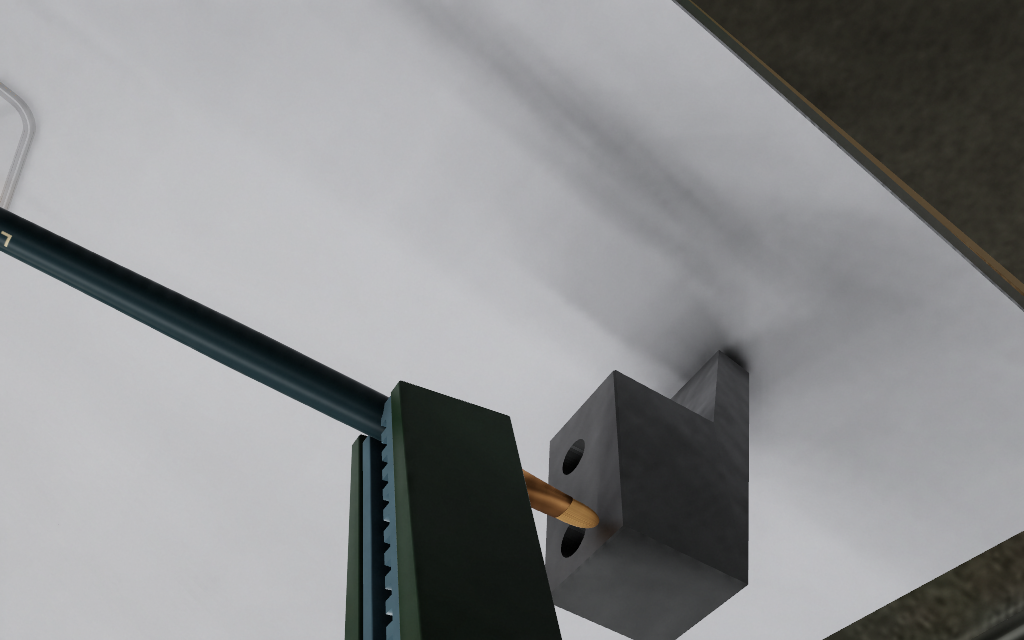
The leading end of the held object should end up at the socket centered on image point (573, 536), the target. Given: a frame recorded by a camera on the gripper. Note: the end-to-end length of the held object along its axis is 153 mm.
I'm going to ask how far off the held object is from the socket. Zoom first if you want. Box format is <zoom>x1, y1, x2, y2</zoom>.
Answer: <zoom>500, 450, 660, 610</zoom>
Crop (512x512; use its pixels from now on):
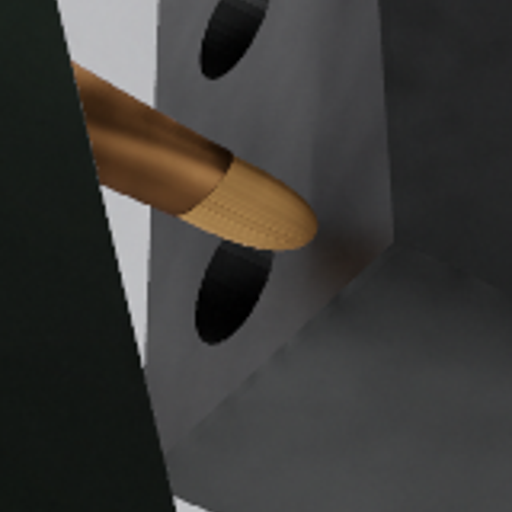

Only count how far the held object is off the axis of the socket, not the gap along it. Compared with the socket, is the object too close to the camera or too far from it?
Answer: Too close

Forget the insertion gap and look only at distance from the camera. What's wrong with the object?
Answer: Too close to the camera.

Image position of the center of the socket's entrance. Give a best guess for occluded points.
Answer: [234, 277]

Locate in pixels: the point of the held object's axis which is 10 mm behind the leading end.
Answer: [183, 175]

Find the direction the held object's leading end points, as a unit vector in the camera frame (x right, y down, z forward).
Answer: [0.84, 0.47, 0.28]

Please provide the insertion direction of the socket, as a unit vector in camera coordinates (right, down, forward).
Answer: [0.85, 0.46, 0.25]

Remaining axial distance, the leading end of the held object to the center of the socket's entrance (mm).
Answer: 0 mm

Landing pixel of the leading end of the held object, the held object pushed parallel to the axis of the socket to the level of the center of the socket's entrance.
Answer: [316, 241]

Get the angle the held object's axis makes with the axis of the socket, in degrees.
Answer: 2°
